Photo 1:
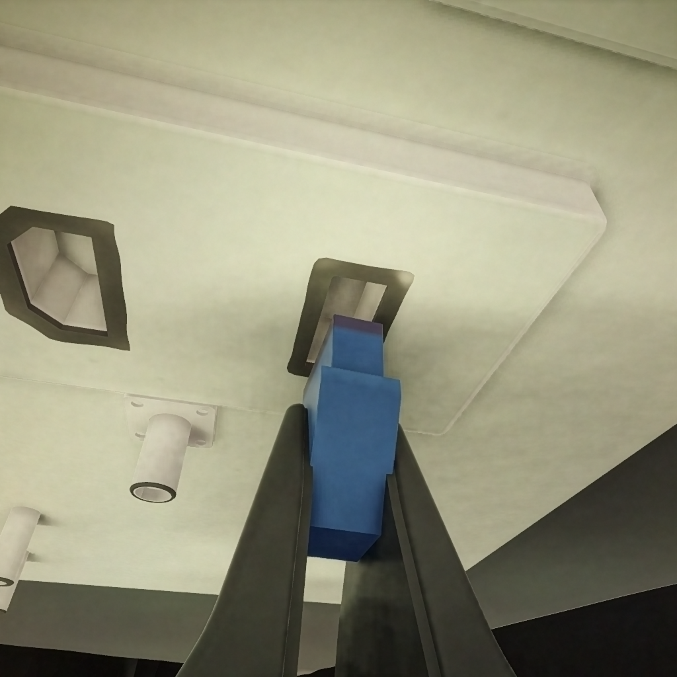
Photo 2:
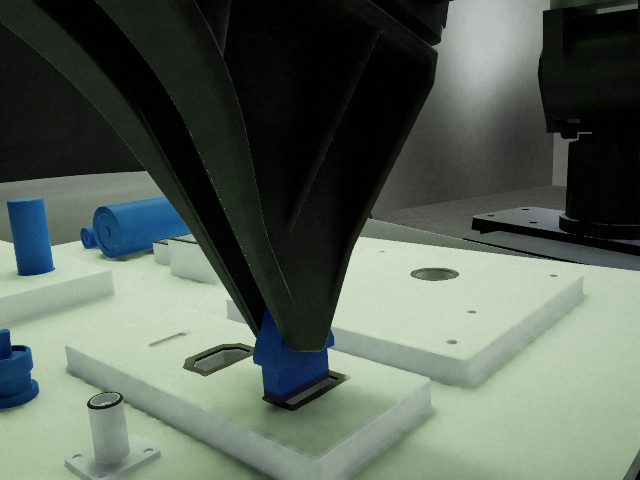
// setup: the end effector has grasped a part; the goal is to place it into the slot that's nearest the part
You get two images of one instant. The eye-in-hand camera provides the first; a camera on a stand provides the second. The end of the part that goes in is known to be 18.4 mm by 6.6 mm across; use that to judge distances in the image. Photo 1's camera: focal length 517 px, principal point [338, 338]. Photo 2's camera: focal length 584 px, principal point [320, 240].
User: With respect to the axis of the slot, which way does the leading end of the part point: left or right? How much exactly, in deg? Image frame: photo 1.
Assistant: right, 0.9°
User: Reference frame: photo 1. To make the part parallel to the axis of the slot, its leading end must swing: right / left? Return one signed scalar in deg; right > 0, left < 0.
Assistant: -0.9
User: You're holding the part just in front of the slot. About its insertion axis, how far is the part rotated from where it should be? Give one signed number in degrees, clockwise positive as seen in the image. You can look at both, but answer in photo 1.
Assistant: +2.1°
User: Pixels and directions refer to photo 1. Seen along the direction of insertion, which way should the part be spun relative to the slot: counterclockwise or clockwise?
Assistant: It should be spun counterclockwise.
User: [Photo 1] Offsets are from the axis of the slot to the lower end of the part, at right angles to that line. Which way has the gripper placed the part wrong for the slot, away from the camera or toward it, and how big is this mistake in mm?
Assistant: Away from the camera, 4 mm.
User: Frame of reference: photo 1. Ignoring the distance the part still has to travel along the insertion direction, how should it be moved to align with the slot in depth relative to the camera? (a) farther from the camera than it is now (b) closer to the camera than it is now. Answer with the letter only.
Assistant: b
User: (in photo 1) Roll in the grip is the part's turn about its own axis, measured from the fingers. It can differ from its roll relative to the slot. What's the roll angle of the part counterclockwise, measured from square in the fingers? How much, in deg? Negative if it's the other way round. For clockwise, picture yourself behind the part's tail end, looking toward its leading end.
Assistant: -2.3
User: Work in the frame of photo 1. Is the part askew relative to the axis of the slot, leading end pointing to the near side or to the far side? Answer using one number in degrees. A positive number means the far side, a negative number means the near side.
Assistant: -0.4
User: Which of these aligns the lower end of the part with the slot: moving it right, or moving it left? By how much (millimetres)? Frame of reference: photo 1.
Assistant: 0 mm
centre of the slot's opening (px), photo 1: [343, 329]
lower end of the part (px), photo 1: [339, 360]
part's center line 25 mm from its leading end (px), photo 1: [333, 538]
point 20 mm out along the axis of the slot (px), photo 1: [341, 462]
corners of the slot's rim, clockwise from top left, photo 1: [332, 275], [390, 285], [351, 374], [303, 366]
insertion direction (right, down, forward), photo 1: [0.02, -0.77, 0.64]
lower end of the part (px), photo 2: [297, 386]
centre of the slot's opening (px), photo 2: [307, 387]
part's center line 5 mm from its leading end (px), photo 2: [296, 369]
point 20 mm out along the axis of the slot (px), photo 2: [303, 318]
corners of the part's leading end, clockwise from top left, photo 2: [264, 396], [312, 371], [329, 377], [281, 403]
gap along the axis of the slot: 2 mm
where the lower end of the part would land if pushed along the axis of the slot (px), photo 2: [298, 393]
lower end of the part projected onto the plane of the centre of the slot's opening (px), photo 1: [339, 348]
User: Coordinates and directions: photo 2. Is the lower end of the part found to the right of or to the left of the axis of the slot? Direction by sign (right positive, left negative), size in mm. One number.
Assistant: -2
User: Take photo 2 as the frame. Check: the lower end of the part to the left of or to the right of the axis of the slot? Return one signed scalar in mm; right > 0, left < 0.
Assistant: -2
